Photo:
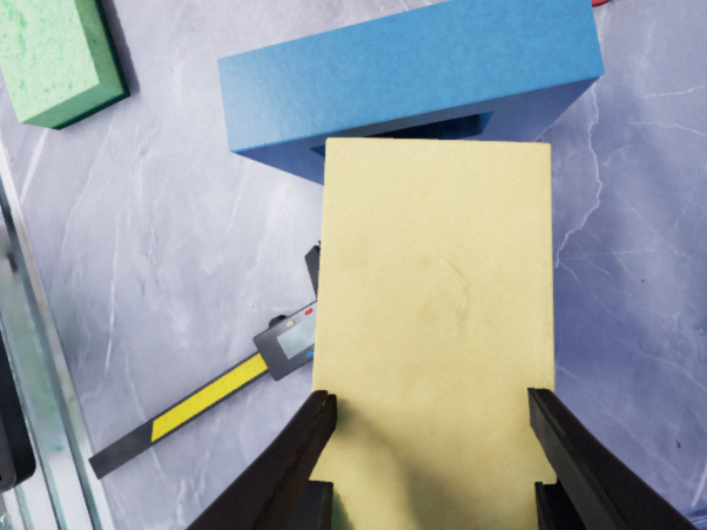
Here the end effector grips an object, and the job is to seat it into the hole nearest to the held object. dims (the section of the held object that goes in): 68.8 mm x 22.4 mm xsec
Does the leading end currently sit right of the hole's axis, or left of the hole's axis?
right
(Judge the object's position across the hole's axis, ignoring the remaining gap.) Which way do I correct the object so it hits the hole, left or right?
left
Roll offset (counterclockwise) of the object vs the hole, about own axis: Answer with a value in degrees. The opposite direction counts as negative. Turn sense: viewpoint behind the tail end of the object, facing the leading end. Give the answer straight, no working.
-5
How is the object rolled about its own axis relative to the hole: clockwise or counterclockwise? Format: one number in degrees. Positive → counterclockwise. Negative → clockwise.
-5
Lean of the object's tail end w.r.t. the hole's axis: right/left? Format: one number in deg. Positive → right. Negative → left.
-11
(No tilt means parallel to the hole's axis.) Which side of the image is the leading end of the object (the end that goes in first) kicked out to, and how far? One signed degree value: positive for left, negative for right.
-11°
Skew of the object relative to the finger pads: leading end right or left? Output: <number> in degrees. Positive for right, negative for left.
3
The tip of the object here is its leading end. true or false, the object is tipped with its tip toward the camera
false
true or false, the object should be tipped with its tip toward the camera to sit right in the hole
true
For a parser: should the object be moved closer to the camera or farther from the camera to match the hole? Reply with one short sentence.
It should be moved farther from the camera.
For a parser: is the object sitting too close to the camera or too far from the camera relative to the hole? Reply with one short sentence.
It is too close to the camera.
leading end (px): [435, 150]
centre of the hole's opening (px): [402, 140]
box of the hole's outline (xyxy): [308, 110, 493, 163]
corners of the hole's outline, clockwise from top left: [308, 147], [493, 110], [483, 133], [333, 163]
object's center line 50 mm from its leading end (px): [431, 298]
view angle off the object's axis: 69 degrees
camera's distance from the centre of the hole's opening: 11.3 cm
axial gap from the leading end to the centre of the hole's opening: 11 mm
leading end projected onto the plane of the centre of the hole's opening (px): [430, 119]
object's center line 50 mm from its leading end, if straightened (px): [459, 295]
